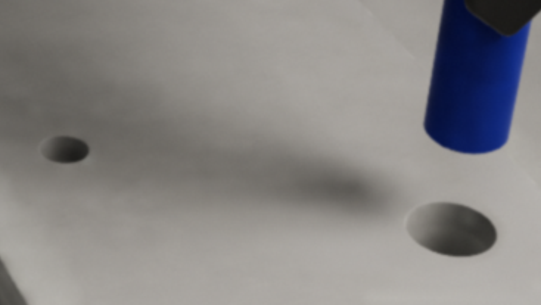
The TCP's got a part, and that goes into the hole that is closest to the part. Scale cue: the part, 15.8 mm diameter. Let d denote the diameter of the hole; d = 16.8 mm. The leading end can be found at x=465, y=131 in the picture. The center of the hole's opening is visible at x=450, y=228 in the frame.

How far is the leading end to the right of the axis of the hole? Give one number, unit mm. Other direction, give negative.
-0.8

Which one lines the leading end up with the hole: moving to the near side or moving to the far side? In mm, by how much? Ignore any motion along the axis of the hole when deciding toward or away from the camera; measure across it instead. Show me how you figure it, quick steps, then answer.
Leading end at x=465, y=131, hole at x=450, y=228
Gap along the axis ≈ 18.2 mm
Pushed straight in, it lands at x=449, y=212
Its miss has a component of 15.7 px to the far side
Scale that way ≈ 3.01 px/mm
Offset = 15.7 / 3.01 = 5.2 mm
=> Near side, 5.2 mm

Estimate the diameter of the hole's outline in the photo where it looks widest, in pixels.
92 px

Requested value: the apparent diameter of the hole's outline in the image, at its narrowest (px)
52 px

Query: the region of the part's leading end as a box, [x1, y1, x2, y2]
[423, 107, 508, 155]

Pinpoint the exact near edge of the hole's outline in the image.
x=445, y=254

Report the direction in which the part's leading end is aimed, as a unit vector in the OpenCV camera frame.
[-0.13, 0.81, 0.58]

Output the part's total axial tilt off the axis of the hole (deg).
1°
